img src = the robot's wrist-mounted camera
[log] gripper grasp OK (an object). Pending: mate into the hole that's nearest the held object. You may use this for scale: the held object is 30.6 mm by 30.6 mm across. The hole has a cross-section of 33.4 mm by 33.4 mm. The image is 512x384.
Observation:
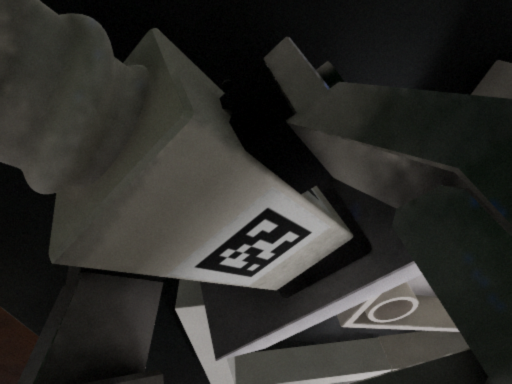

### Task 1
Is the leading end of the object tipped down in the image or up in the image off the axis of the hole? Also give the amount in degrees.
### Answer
down, 3.2 degrees
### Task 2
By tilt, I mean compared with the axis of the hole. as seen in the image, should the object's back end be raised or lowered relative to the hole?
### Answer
it should be lowered.
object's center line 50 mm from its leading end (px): (170, 163)
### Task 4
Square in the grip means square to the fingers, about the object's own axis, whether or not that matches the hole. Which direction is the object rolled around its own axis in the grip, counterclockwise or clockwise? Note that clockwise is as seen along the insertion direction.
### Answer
counterclockwise
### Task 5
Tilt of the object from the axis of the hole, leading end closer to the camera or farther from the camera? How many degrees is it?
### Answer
farther, 1.1 degrees
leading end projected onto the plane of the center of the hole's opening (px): (295, 228)
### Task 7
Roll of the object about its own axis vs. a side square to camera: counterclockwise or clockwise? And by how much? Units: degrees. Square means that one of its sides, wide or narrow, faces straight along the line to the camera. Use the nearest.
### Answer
clockwise, 28.8 degrees
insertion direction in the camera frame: [0.60, 0.30, 0.74]
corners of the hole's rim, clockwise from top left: (251, 216), (320, 165), (375, 250), (282, 300)
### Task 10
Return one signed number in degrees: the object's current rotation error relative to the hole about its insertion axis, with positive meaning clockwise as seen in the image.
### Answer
-5.3
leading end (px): (291, 226)
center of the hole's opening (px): (302, 230)
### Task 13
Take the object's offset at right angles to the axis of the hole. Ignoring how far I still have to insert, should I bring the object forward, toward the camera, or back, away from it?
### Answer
I should bring it forward.
